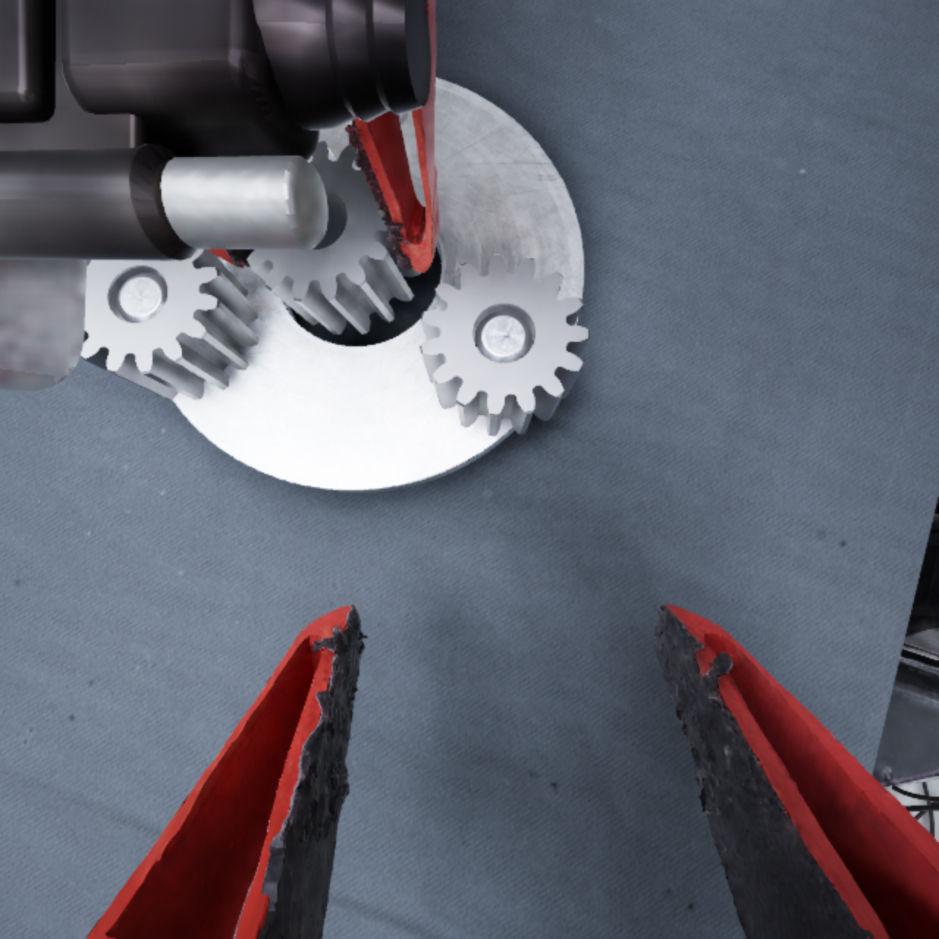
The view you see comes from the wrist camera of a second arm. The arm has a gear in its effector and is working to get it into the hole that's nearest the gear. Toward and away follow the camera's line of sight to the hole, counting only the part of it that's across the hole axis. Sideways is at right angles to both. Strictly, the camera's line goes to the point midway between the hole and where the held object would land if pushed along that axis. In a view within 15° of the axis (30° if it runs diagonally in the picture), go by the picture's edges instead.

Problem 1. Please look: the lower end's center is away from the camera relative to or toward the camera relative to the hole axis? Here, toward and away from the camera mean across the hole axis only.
Toward
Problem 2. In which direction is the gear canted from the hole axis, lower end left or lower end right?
Right
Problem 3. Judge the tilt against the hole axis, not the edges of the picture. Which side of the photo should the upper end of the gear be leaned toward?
The right.
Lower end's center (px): (353, 266)
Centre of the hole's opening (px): (358, 266)
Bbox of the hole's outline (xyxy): [276, 190, 441, 346]
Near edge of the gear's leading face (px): (381, 328)
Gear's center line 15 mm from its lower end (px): (333, 241)
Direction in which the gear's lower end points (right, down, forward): [0.14, 0.09, 0.99]
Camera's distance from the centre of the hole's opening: 18.0 cm
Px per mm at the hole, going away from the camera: 3.1
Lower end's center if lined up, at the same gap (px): (355, 259)
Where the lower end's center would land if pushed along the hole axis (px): (356, 273)
